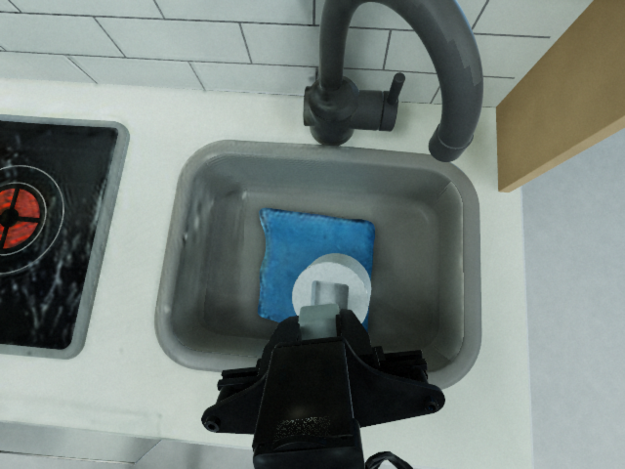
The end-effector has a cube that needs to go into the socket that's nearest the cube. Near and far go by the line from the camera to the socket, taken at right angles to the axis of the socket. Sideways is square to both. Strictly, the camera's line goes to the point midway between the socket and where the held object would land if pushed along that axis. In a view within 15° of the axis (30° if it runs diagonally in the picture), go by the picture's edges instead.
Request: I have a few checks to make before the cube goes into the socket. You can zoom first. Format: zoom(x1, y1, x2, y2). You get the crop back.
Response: zoom(270, 250, 370, 350)
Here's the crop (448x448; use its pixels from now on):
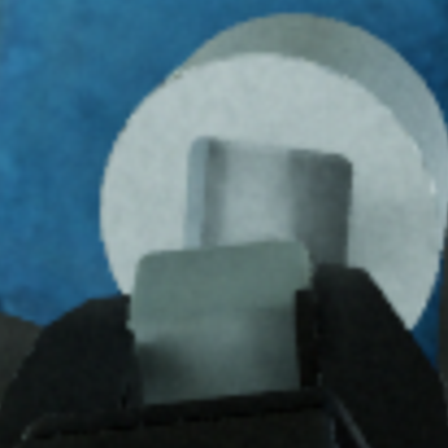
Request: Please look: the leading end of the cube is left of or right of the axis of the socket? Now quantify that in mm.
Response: Right, 2 mm
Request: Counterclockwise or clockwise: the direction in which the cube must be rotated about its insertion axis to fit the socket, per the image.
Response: clockwise
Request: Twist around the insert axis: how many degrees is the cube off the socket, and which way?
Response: 9.9°, counterclockwise
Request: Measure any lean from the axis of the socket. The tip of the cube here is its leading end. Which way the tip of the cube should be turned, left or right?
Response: It should be turned to the right.
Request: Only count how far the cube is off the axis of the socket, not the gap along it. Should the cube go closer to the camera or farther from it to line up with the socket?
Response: Closer
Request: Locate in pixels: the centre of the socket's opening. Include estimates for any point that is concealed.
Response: [265, 225]
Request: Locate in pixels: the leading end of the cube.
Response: [230, 321]
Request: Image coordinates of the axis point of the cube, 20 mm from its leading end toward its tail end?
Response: [228, 390]
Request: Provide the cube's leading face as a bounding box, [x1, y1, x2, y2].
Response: [136, 233, 322, 406]
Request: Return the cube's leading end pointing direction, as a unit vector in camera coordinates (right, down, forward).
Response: [0.04, -0.18, 0.98]
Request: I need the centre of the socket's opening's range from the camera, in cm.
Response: 23.8 cm
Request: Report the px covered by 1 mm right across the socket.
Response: 6.1
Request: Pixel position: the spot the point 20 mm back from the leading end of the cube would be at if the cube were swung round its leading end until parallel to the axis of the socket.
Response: [198, 381]
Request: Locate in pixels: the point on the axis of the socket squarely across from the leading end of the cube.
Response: [227, 295]
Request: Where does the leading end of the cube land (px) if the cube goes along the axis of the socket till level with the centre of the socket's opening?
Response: [267, 248]
